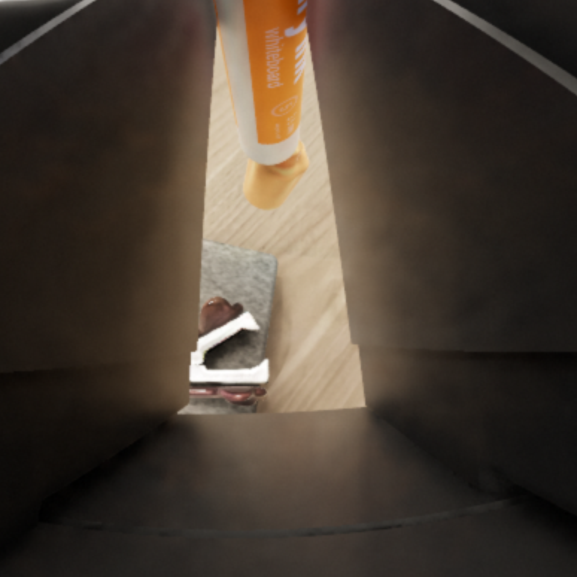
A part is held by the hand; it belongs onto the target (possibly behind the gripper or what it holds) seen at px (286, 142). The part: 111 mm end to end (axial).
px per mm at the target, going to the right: 3.2
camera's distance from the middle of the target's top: 16.4 cm
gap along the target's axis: 6 mm
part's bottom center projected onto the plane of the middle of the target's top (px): [264, 149]

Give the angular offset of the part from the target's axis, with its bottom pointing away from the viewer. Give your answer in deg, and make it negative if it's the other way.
20

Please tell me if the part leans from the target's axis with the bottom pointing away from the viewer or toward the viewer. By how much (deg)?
20 degrees away

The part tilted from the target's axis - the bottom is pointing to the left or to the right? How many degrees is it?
9 degrees right

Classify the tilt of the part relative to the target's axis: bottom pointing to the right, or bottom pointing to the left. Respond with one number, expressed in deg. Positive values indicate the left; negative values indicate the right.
-9

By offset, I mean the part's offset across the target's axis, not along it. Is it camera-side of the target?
Yes.

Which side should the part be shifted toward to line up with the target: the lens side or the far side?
the far side
